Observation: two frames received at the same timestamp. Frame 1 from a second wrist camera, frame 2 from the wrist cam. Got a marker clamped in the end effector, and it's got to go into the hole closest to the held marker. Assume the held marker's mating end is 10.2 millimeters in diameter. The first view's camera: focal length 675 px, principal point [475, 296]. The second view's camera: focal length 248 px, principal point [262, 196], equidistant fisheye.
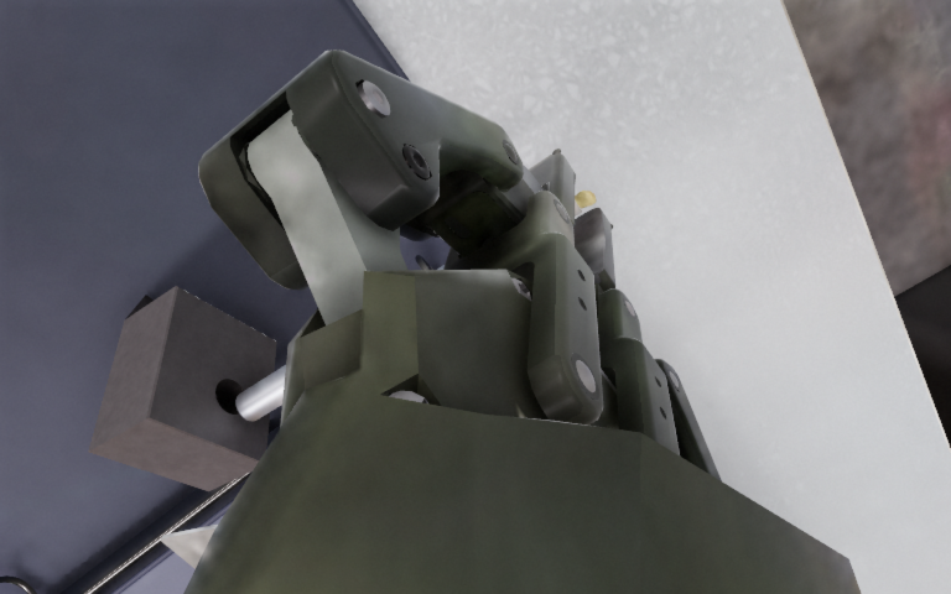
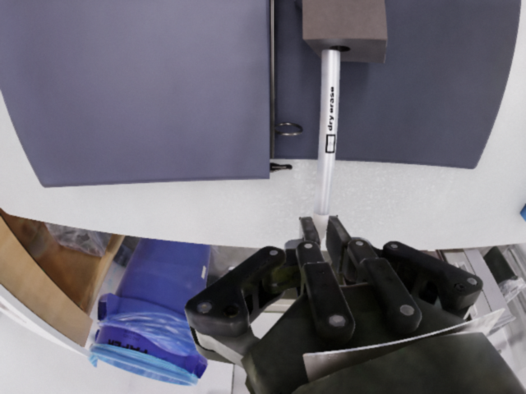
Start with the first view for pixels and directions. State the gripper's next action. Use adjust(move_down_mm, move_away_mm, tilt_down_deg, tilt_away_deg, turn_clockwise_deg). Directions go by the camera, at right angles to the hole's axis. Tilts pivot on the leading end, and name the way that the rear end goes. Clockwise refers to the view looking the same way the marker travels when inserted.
adjust(-5.6, -1.1, 3, -6, 0)
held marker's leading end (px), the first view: [246, 408]
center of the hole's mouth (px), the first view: [231, 396]
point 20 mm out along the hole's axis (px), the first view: [274, 373]
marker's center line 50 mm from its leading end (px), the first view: [364, 334]
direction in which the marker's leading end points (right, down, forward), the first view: [-0.82, 0.49, 0.29]
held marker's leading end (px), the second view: [330, 50]
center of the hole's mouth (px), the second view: [339, 48]
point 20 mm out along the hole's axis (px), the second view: [339, 81]
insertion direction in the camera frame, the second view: [0.01, -0.95, -0.30]
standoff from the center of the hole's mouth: 2.2 mm
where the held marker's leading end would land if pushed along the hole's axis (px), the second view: [330, 47]
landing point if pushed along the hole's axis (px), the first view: [241, 410]
